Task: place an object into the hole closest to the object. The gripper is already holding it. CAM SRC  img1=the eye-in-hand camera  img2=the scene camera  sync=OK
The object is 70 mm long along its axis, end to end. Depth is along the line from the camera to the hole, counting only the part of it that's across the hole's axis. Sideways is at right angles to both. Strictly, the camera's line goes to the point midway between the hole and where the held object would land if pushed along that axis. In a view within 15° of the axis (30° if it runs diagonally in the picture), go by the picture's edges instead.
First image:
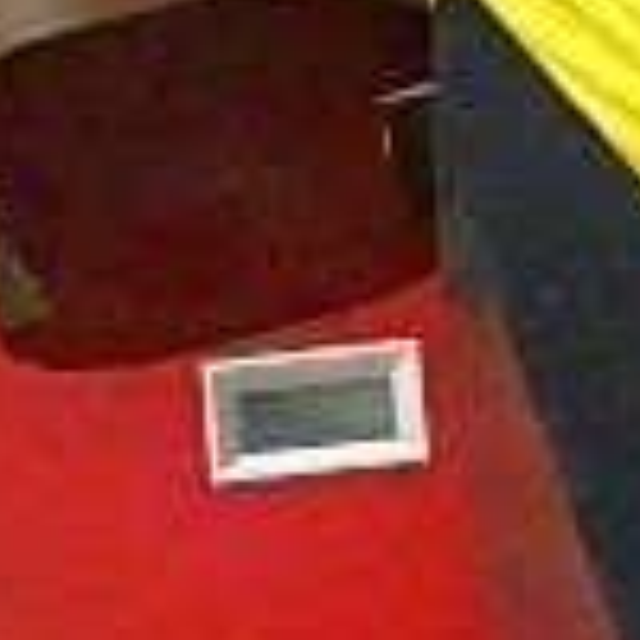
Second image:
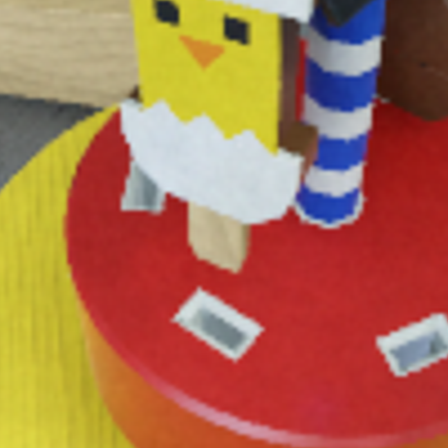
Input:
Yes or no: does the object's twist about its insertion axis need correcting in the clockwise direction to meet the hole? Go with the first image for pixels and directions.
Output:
Yes

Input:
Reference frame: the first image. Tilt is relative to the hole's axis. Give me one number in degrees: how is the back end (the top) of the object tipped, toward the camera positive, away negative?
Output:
+1.7°

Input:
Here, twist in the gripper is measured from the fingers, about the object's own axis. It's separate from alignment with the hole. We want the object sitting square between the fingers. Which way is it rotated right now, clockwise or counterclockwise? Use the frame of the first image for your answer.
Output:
Right now it's rotated counterclockwise, by 11.1°.
